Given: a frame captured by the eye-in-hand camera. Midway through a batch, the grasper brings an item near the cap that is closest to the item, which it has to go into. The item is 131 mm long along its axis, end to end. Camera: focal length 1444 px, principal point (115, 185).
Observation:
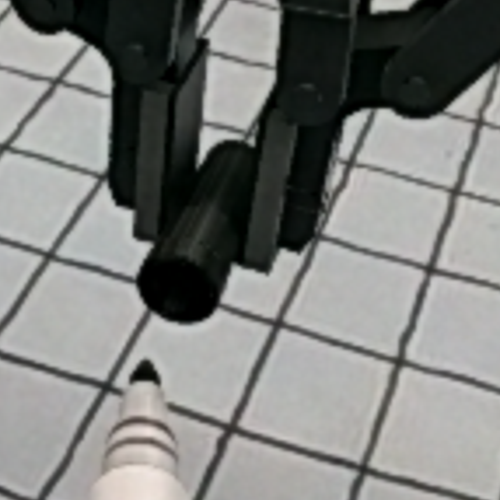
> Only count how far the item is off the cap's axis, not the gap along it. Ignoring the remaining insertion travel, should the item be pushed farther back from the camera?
Yes.

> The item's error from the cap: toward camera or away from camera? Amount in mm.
Toward camera, 2.3 mm.

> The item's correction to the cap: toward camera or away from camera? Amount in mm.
Away from camera, 2.3 mm.

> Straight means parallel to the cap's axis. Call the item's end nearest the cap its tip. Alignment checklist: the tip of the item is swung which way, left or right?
left

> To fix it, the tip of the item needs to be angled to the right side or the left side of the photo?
It needs to be angled to the right side.
